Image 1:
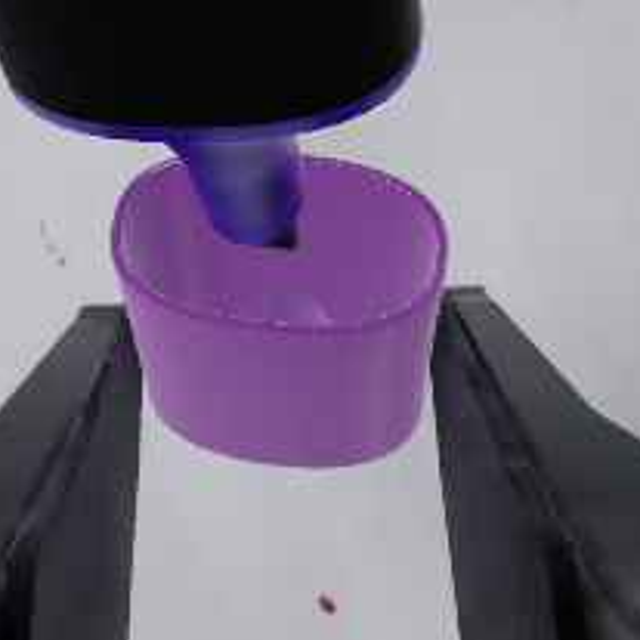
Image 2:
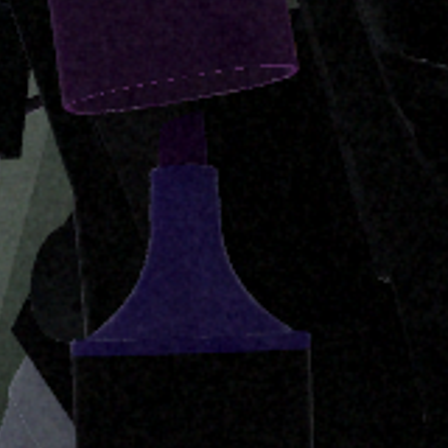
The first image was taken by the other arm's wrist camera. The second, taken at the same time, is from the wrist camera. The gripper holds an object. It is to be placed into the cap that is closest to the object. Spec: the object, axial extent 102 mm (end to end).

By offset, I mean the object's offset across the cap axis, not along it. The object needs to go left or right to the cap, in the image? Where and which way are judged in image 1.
Right
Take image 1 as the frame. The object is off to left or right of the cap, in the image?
Left
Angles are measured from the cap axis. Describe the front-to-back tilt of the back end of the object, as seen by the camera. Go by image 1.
Leaning away from the camera
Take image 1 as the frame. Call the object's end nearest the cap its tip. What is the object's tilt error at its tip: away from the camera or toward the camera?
The tip is off by 3° toward the camera.
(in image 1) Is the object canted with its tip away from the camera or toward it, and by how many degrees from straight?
Tip toward the camera, 3°
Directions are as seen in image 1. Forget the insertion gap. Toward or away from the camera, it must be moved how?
Away from the camera
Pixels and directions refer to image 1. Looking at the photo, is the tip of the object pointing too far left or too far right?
It's pointing too far right.
